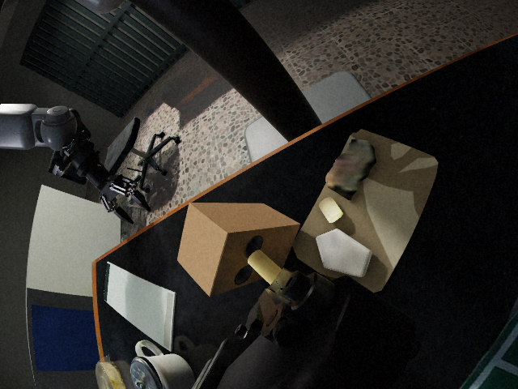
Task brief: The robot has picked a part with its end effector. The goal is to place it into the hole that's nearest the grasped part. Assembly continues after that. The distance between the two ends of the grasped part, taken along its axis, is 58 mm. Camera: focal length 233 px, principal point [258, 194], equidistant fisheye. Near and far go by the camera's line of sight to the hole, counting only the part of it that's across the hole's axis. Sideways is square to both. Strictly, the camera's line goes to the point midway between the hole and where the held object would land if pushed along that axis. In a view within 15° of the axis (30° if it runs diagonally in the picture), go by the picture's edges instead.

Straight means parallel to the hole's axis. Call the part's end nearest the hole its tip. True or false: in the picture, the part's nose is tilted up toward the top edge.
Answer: True

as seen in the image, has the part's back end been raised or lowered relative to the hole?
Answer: it's been lowered.

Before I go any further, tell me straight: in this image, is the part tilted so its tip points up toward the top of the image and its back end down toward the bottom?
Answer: Yes

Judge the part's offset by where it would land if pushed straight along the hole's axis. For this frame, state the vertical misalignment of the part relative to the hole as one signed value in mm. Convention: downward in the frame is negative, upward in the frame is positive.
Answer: -6 mm

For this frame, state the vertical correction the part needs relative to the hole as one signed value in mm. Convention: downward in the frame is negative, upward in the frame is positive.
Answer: +6 mm
